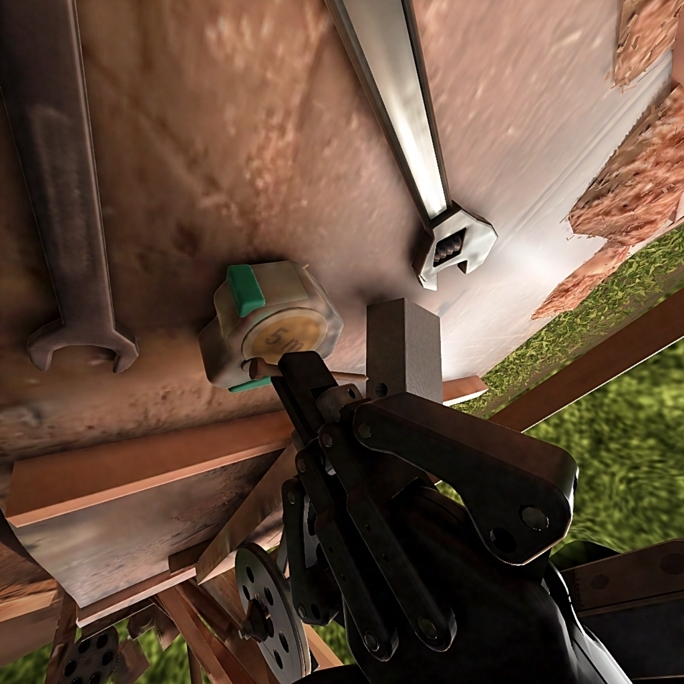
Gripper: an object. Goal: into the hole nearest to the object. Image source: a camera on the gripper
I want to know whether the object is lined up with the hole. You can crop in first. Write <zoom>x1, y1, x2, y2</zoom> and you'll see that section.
<zoom>320, 330, 420, 430</zoom>
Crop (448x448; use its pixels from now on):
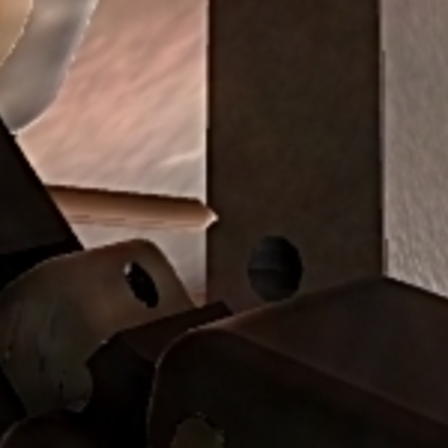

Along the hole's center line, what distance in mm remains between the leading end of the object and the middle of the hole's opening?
19.1 mm

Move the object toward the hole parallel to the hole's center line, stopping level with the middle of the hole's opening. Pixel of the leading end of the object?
(294, 225)

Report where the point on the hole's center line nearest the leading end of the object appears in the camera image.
(197, 265)

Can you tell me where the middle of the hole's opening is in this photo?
(274, 269)

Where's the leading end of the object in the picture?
(218, 217)

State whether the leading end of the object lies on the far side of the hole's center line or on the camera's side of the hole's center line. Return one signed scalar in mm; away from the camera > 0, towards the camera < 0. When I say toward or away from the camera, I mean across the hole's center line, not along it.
-2.8

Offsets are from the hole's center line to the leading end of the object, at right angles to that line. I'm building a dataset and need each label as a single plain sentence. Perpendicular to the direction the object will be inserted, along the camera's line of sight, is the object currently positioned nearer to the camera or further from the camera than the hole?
It is positioned nearer to the camera.

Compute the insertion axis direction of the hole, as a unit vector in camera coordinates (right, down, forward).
[0.64, 0.15, 0.75]

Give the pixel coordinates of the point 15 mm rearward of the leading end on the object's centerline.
(131, 210)

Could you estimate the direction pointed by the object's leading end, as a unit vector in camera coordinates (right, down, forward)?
[0.77, 0.14, 0.62]

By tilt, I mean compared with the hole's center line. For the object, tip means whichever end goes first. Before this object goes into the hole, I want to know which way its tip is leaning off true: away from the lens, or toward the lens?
Toward the lens

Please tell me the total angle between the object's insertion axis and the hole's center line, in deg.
11
